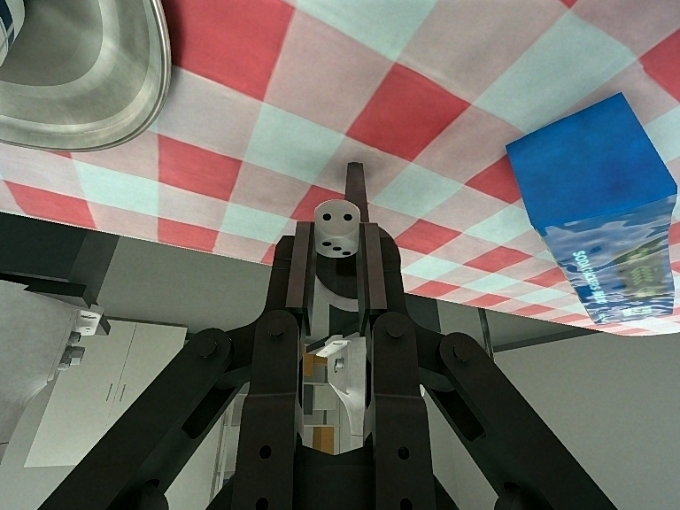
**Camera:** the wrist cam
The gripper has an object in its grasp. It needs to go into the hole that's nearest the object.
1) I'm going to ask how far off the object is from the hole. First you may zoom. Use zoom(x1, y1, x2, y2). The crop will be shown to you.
zoom(250, 190, 390, 330)
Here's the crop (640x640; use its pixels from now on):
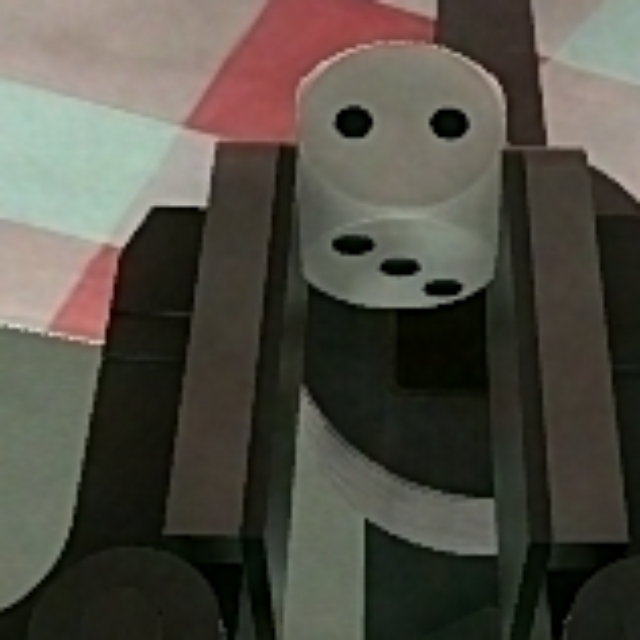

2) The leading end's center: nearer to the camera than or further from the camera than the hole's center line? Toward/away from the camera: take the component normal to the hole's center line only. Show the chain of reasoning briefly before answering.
Leading end at (397, 227), hole at (488, 305)
Gap along the axis ≈ 10.5 mm
Pushed straight in, it lands at (394, 279)
Its miss has a component of 15.6 px further from the camera
Scale that way ≈ 8.97 px/mm
Offset = 15.6 / 8.97 = 1.7 mm
Final answer: Further

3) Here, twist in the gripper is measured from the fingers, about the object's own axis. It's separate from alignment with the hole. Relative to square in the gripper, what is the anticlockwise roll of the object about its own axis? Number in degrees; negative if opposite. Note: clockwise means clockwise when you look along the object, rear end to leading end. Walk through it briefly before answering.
Across its leading end, its midline runs from (302, 227) to (490, 228)
Square in the fingers, that would run from (303, 225) to (490, 229)
So it's rolled about 1° anticlockwise
Final answer: 1

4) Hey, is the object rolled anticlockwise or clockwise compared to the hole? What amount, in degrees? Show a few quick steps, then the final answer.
Across its leading end, its midline runs from (302, 227) to (490, 228)
Matched to the hole, that would run from (303, 225) to (490, 230)
So it's rolled about 1° anticlockwise
Final answer: Anticlockwise, 1°

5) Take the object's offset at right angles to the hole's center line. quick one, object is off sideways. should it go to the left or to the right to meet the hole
to the right

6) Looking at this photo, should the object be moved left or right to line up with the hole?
It should be moved right.
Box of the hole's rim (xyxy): [394, 223, 584, 393]
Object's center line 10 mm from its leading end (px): (399, 171)
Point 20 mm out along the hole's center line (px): (506, 202)
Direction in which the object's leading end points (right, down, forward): [-0.03, 0.45, 0.89]
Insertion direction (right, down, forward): [-0.03, 0.45, 0.89]
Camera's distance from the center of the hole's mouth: 14.4 cm
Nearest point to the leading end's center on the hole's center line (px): (497, 255)
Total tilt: 0°
